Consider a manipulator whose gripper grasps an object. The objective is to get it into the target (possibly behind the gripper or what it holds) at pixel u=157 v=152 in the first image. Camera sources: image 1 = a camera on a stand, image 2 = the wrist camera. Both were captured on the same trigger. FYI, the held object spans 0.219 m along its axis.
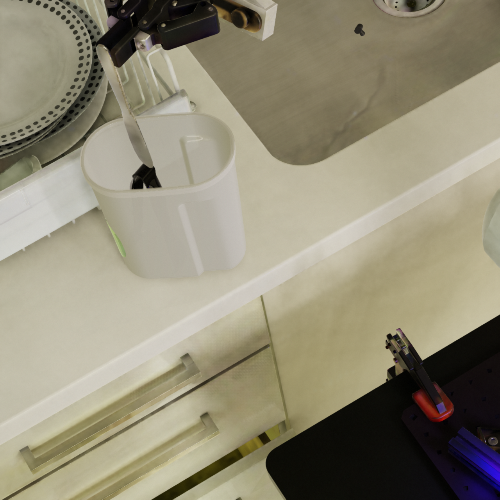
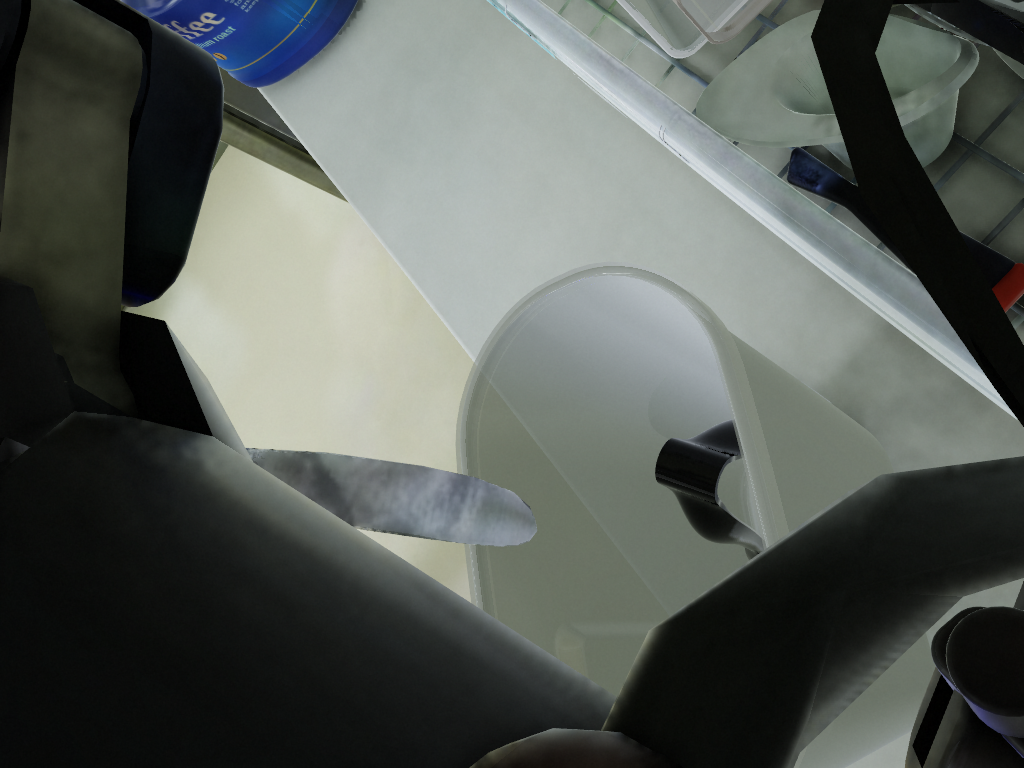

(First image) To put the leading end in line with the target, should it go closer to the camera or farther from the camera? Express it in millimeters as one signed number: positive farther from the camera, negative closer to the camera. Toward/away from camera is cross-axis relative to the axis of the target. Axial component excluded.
18.8
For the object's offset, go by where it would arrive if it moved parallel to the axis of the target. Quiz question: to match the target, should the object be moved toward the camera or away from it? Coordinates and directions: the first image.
Away from it
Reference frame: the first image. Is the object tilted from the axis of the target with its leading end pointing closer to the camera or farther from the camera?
farther
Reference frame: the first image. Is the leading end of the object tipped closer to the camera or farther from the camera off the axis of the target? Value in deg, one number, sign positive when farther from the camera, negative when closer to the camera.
4
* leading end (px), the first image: [150, 167]
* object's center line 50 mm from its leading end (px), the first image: [140, 142]
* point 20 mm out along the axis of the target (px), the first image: [153, 141]
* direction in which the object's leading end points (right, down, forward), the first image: [0.14, 0.47, 0.87]
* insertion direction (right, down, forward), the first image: [0.12, 0.54, 0.84]
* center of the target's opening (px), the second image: [602, 535]
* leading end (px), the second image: [535, 529]
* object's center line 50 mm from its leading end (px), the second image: [411, 511]
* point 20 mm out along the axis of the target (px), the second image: [563, 529]
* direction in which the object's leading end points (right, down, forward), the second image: [0.66, 0.21, 0.72]
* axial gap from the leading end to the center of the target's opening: 2.3 mm
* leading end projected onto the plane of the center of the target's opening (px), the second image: [539, 530]
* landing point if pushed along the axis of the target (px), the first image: [150, 168]
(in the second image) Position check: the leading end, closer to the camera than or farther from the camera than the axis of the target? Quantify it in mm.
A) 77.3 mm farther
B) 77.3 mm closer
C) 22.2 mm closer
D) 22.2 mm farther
D
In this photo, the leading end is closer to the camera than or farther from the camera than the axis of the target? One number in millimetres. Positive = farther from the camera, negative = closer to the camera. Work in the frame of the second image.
22.2
